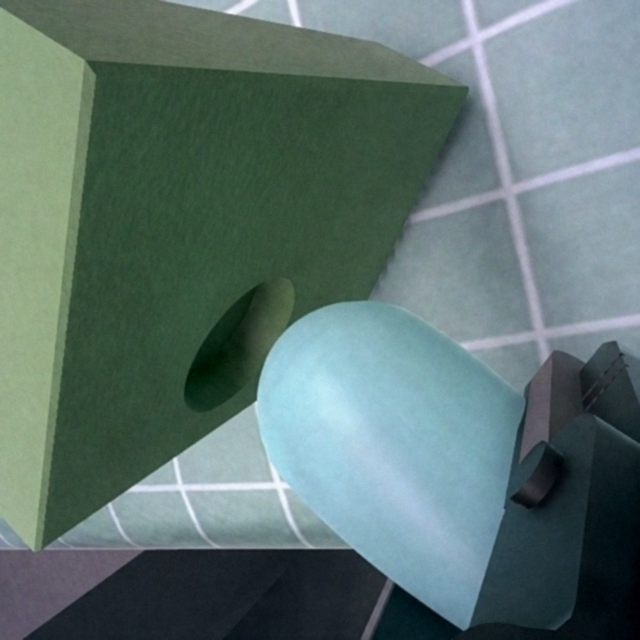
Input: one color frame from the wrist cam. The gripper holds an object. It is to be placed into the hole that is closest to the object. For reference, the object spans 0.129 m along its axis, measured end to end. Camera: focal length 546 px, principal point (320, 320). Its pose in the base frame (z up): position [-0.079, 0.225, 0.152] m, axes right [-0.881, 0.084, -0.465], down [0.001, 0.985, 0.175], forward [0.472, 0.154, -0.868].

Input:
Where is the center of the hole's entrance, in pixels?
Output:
(243, 346)

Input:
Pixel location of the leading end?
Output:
(284, 340)

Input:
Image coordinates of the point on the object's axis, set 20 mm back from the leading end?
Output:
(380, 422)

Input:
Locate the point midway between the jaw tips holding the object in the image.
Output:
(533, 510)

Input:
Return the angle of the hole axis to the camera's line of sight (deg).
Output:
67

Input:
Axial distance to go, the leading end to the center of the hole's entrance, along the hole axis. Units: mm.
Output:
13.0 mm

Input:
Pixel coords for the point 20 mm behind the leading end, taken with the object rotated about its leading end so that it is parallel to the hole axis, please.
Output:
(386, 416)

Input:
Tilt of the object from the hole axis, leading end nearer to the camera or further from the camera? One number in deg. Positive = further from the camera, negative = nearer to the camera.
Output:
+1

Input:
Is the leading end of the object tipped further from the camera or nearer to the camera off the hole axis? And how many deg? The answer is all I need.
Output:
1° further

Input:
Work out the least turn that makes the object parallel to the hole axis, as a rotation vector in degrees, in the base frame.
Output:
[-2, -3, 2]

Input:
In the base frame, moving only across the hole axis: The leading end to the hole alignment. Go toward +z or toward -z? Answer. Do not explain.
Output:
-z

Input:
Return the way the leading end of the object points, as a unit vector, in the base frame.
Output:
[0.80, -0.59, -0.05]

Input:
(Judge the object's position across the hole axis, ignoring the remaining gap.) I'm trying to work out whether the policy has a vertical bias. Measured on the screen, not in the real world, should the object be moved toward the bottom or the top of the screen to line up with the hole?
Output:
Bottom

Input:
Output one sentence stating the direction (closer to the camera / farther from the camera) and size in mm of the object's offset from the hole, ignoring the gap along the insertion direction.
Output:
The object is 19.1 mm closer to the camera.

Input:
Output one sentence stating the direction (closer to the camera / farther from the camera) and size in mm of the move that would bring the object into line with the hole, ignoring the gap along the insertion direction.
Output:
Move it 19.1 mm farther from the camera.

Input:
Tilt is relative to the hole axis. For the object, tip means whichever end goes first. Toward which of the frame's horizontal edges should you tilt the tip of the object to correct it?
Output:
Toward the bottom edge

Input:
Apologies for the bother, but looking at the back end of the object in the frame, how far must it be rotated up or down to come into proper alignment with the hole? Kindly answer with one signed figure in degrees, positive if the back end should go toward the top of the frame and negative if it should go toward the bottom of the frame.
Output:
+4°

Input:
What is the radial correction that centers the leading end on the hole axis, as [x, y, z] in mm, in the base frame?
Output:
[7.9, 11.7, -13.9]

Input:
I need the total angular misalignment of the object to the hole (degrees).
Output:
4
